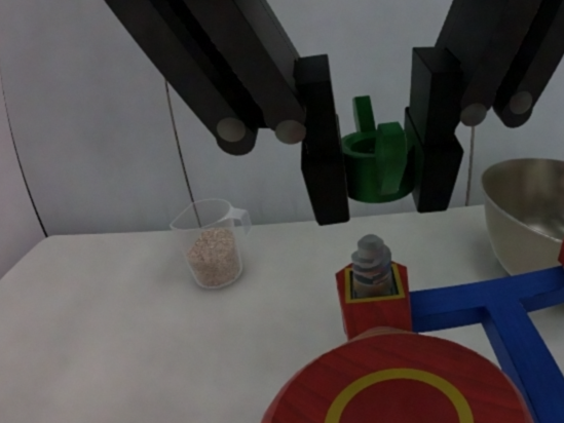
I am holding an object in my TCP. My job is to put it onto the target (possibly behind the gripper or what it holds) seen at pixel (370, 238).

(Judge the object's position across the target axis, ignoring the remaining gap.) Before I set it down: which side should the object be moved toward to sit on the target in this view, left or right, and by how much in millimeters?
Left, 2.1 millimeters
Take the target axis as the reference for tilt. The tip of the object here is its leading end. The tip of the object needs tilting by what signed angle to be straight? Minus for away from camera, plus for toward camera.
+5°
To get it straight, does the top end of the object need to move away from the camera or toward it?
Away
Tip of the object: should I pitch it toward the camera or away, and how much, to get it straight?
Toward, 5°
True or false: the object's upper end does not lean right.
true
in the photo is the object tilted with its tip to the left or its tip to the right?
right
